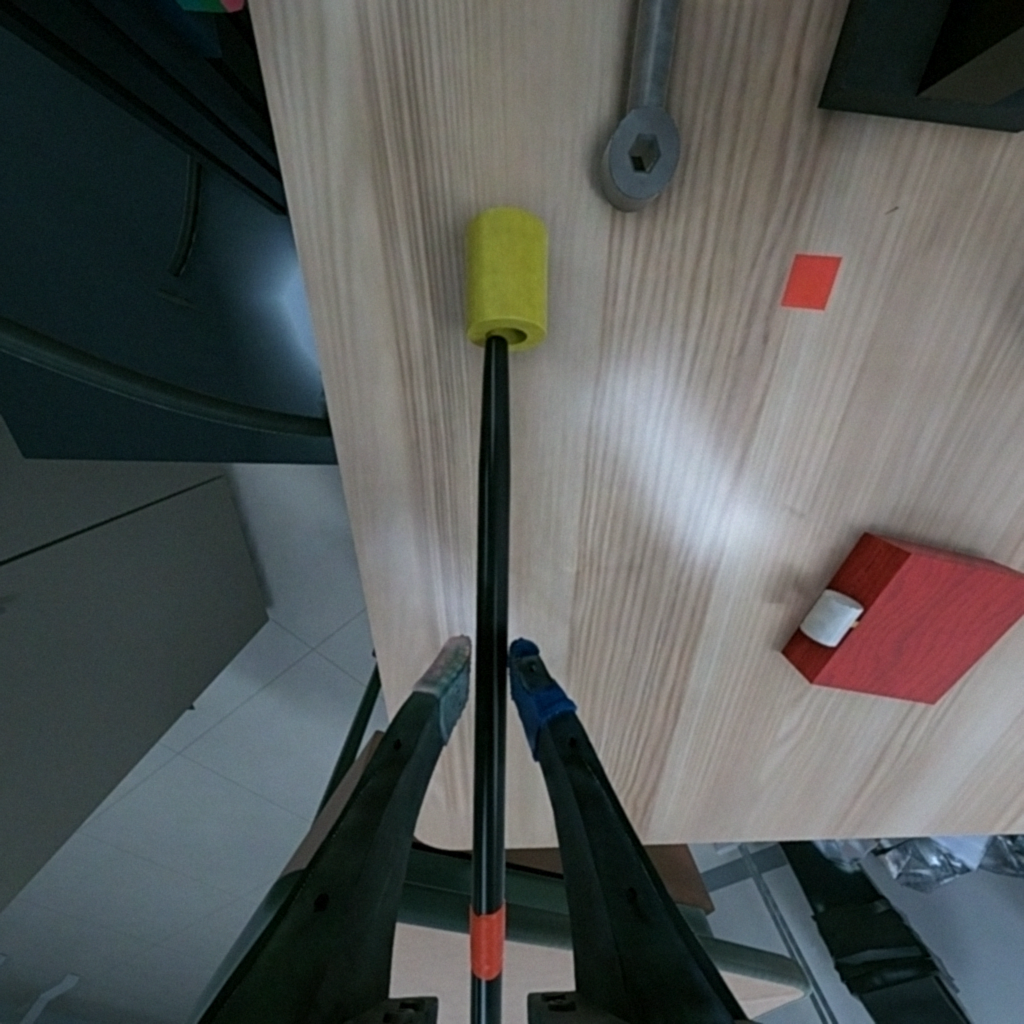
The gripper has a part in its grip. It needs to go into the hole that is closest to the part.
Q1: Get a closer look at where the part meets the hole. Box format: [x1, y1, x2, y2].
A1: [420, 300, 560, 440]
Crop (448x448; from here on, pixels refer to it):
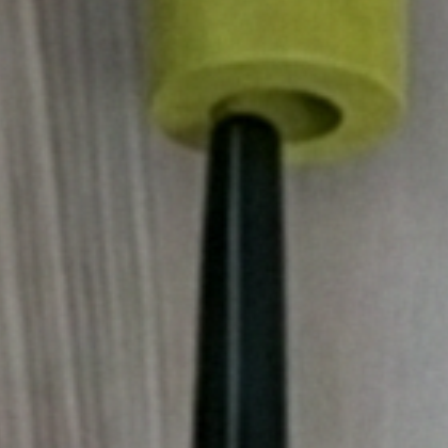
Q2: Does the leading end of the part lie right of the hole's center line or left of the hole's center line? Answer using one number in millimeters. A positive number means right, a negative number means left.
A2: -3.2
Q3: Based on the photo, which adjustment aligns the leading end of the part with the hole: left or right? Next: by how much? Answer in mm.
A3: 3.2 mm right
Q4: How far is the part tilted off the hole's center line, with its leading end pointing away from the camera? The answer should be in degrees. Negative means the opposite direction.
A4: 3
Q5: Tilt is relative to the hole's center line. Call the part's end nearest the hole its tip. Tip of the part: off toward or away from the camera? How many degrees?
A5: Away, 3°
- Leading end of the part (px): [245, 119]
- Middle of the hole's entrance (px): [276, 117]
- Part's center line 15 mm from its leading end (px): [243, 263]
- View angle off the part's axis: 65°
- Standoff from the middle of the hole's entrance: 0.3 mm
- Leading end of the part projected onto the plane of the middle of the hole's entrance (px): [245, 116]
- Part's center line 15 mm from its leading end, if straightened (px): [245, 265]
